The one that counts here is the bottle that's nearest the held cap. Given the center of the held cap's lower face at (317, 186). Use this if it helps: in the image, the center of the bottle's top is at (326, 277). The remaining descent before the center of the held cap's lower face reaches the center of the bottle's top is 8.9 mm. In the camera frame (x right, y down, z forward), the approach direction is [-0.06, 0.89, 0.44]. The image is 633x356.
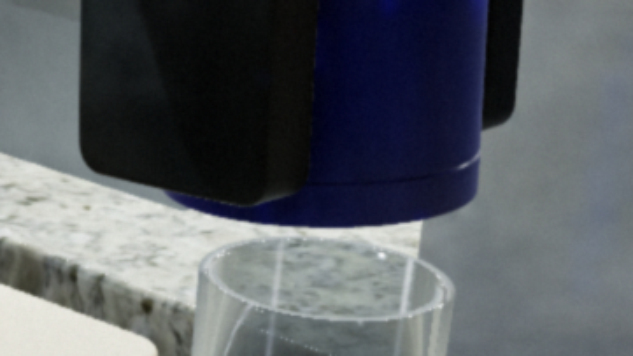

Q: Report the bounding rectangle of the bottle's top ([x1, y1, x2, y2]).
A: [198, 236, 454, 324]

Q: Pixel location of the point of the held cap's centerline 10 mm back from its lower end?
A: (321, 83)

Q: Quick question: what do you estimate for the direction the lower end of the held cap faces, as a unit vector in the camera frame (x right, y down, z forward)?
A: [0.00, 0.92, 0.40]

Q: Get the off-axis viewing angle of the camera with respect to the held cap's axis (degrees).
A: 75.8

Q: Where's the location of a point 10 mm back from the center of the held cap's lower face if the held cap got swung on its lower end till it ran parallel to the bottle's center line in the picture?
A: (328, 84)

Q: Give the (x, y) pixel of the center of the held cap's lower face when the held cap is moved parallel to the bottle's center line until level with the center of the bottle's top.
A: (307, 273)

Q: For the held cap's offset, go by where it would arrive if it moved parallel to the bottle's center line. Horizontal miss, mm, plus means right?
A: -1.9 mm

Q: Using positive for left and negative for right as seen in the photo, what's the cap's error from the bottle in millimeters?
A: +1.9 mm

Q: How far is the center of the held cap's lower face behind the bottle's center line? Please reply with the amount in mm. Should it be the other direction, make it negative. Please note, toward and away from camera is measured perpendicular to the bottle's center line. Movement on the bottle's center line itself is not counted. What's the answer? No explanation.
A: +0.7

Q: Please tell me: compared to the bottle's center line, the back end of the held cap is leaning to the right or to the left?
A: Left

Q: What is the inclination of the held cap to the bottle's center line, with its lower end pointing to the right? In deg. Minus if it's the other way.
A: +4.1

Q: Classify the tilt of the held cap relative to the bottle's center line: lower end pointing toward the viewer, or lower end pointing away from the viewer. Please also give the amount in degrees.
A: 2.4° toward

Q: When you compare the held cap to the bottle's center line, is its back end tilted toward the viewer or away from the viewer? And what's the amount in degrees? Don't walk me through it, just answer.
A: 2.4° away

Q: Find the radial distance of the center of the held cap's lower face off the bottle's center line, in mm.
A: 2.0

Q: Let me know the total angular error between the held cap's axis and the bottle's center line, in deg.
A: 4.7
